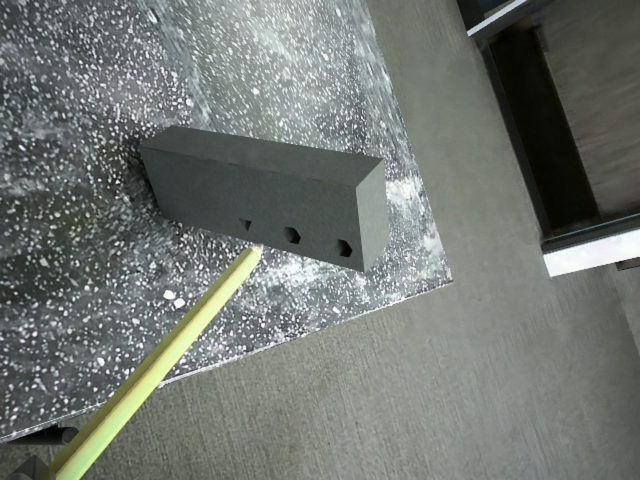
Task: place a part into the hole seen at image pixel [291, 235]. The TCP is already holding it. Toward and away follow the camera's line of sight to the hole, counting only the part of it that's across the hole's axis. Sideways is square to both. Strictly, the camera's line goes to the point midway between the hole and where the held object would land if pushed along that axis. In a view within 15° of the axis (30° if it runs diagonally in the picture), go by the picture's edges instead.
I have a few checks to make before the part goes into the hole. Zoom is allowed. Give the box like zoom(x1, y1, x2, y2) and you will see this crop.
zoom(190, 160, 330, 300)
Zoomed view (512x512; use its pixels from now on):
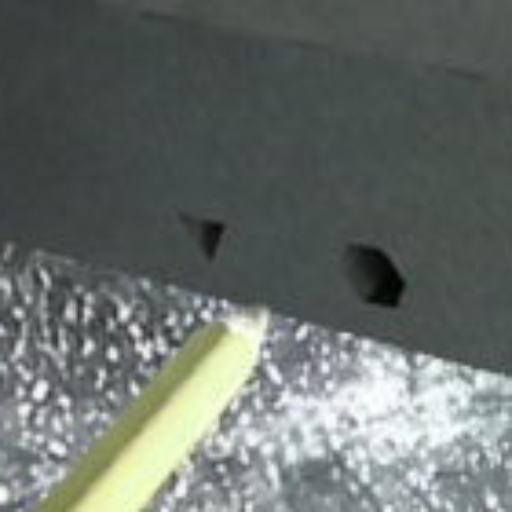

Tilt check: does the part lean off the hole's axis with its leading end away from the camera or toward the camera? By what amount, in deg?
15° away

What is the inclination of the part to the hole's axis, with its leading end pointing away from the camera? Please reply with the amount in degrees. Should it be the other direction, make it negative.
15

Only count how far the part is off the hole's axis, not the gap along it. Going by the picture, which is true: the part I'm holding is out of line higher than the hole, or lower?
higher

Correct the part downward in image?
Yes

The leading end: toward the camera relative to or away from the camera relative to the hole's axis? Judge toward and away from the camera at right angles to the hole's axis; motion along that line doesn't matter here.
Toward

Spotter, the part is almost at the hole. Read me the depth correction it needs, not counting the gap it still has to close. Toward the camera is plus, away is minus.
-8.1 mm

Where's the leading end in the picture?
(261, 309)

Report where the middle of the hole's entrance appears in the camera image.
(372, 275)

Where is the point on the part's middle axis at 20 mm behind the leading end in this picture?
(187, 394)

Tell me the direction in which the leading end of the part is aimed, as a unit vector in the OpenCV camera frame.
[0.32, -0.46, 0.83]

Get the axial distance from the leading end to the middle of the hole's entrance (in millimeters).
22.3

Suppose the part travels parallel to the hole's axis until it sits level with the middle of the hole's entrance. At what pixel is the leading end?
(364, 209)

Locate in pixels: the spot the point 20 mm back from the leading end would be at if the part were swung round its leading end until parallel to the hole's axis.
(157, 409)
